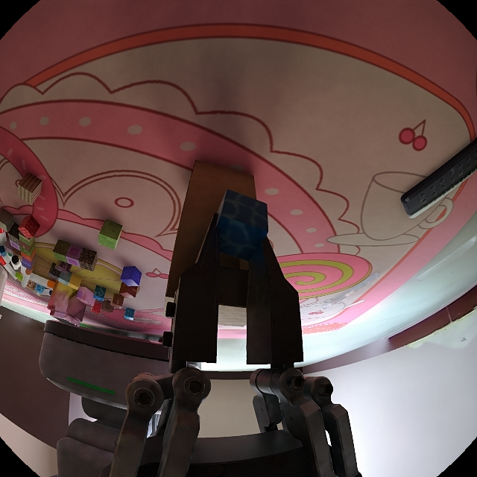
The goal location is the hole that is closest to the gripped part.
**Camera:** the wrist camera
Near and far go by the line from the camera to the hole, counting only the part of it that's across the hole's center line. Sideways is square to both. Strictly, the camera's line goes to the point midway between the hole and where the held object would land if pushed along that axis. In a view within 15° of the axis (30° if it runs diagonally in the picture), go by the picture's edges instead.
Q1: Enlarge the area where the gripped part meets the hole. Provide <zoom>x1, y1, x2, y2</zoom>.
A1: <zoom>180, 200, 280, 300</zoom>
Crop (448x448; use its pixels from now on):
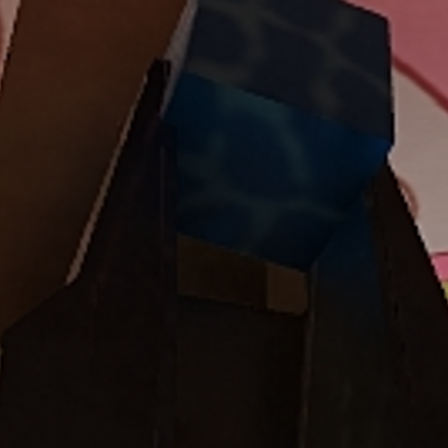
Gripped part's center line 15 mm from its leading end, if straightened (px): (275, 86)
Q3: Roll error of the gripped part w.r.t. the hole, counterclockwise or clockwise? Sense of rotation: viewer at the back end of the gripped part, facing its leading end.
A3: Clockwise
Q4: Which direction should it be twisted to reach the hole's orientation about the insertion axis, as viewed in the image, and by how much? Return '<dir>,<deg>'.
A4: counterclockwise,7
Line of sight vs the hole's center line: 39°
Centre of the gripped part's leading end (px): (225, 178)
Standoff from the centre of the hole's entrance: 6 mm
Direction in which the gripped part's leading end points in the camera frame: [-0.36, 0.65, 0.67]
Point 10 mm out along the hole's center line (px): (238, 158)
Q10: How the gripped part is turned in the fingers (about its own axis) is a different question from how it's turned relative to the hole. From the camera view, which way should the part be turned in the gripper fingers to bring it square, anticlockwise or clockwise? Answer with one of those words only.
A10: anticlockwise
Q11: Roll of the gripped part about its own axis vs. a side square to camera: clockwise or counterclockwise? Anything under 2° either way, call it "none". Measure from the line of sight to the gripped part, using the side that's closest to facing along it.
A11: Counterclockwise
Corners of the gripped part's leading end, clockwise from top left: (150, 89), (315, 145), (308, 278), (117, 218)
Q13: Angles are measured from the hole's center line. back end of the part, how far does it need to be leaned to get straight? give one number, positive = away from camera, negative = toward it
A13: -5°
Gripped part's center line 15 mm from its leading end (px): (278, 77)
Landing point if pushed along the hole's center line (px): (208, 211)
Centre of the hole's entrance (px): (209, 212)
